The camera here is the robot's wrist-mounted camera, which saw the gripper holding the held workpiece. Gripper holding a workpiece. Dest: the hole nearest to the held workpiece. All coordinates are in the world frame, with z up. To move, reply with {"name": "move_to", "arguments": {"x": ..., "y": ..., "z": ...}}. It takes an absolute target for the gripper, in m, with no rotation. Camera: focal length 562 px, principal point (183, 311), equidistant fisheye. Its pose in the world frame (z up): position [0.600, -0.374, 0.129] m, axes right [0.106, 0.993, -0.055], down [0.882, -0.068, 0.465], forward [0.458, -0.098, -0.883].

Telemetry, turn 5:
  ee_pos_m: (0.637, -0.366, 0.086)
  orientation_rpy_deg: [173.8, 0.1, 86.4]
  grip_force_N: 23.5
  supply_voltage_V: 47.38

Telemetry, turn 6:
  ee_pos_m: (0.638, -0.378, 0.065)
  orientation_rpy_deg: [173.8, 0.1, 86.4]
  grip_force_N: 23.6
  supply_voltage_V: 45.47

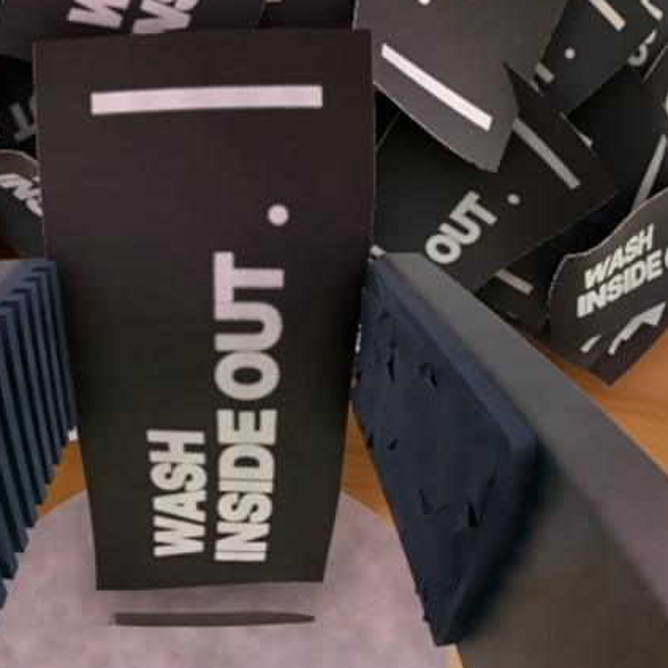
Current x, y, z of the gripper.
(0.638, -0.378, 0.065)
